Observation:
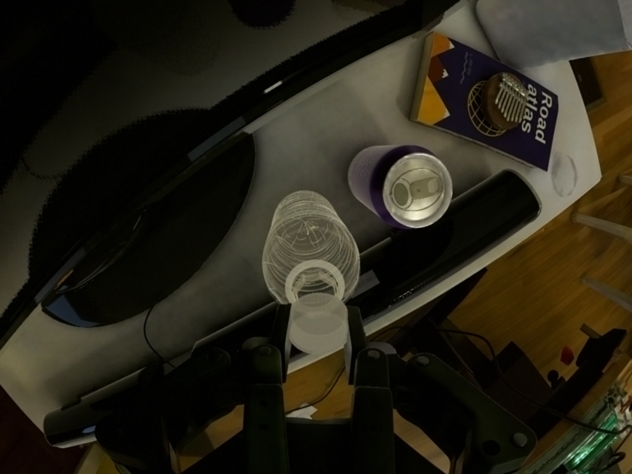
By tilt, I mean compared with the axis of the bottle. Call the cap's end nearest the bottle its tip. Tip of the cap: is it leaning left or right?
Right.
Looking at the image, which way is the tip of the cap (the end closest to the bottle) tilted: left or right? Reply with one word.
right
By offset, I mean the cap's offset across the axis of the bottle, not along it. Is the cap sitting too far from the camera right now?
Yes
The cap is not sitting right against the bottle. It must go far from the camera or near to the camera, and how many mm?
Near to the camera, by 7.1 mm.
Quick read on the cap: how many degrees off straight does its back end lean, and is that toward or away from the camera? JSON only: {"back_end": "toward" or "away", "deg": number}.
{"back_end": "away", "deg": 9}
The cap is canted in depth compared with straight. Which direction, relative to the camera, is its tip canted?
Toward the camera
